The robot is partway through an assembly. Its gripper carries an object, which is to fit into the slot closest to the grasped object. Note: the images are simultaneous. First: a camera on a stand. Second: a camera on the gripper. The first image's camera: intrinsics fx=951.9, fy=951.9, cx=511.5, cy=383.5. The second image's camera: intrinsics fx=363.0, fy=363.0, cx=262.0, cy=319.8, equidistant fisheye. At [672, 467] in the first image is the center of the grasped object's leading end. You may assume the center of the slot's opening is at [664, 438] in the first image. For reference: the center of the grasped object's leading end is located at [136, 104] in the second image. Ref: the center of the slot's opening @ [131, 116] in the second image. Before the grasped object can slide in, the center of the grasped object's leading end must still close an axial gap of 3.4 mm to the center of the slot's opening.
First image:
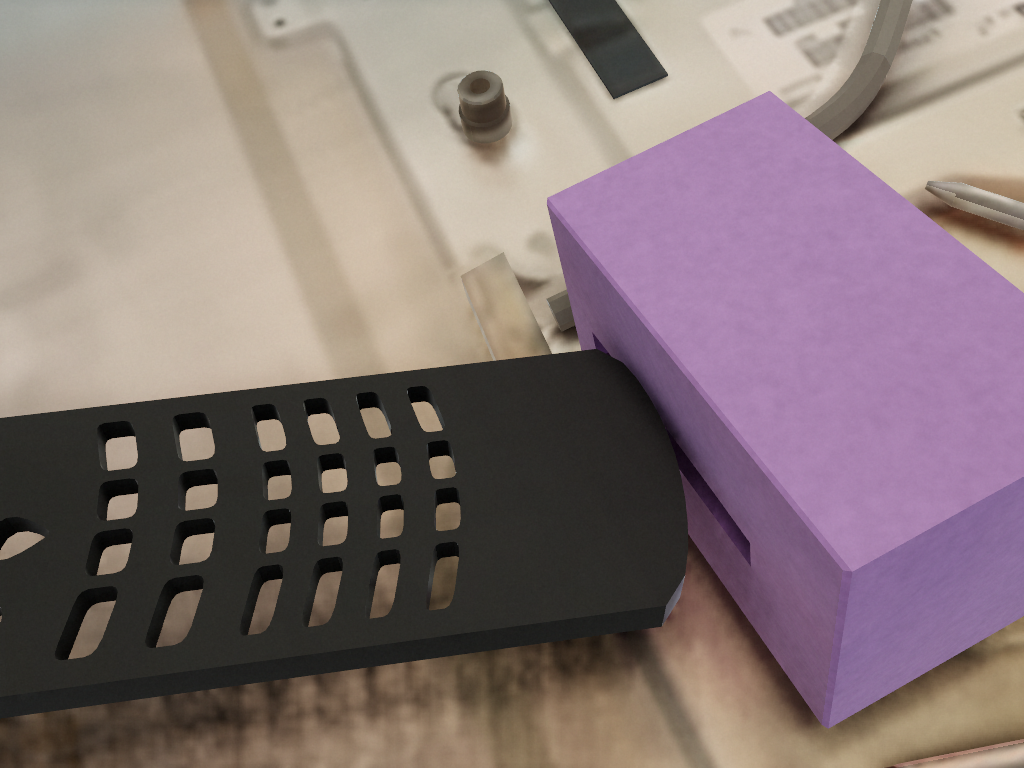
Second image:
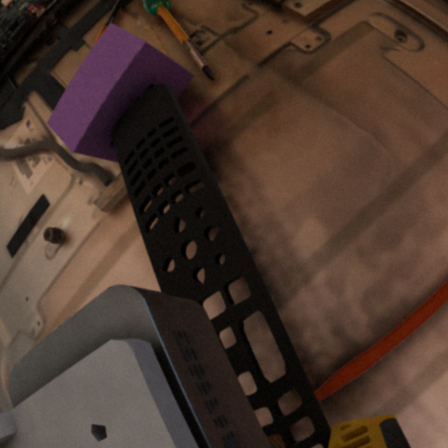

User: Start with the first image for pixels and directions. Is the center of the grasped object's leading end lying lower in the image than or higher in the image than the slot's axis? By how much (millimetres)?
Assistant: lower, 4.7 mm
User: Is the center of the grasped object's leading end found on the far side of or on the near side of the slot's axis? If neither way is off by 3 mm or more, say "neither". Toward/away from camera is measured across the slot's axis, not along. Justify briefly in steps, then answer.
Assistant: The first image: leading end at [672, 467], slot at [664, 438]
The second image: leading end at [136, 104], slot at [131, 116]
Let g be the gap along the axis, d the offset away from the first image's camera, and s the offset downward in the first image
s ≈ 4.7 mm
In the first image it looks 1.1 mm out along the axis: 0.97 g + 0.23 d = 1.1
In the second image it looks -3.0 mm out along the axis: 0.71 g + 0.67 d + 0.23 s = -3.0
Solving: g = 3.4 mm, d = -9.7 mm
Answer: near side
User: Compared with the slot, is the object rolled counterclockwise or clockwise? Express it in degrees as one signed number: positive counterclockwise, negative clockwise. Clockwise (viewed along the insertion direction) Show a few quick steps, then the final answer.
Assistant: Across its leading end, its midline runs from [652, 402] to [695, 539]
Matched to the slot, that would run from [652, 403] to [695, 538]
So it's rolled about 0°
Answer: 0
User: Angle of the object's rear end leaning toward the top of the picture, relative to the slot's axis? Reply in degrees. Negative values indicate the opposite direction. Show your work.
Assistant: Leading end at [672, 467]
50 mm back along its center line: [355, 507]
If it were straight, that would be at [387, 617]
The difference has a component of 112.0 px toward the top of the picture
At about 6.57 px/mm, that's 112.0 / 6.57 = 17.0 mm
Its rear end leans asin(17.0 / 50) = 20° that way, so its leading end points toward the bottom of the picture
Answer: 20
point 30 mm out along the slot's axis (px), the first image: [507, 520]
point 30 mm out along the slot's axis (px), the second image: [157, 138]
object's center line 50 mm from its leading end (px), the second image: [156, 156]
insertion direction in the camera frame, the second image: [-0.69, -0.71, 0.13]
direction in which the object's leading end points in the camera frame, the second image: [-0.40, -0.89, 0.19]
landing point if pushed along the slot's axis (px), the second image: [133, 102]
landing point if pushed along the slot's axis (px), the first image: [691, 457]
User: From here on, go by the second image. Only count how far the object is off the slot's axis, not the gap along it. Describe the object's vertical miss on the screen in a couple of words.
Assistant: Too far up
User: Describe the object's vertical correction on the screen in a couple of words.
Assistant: Move it down
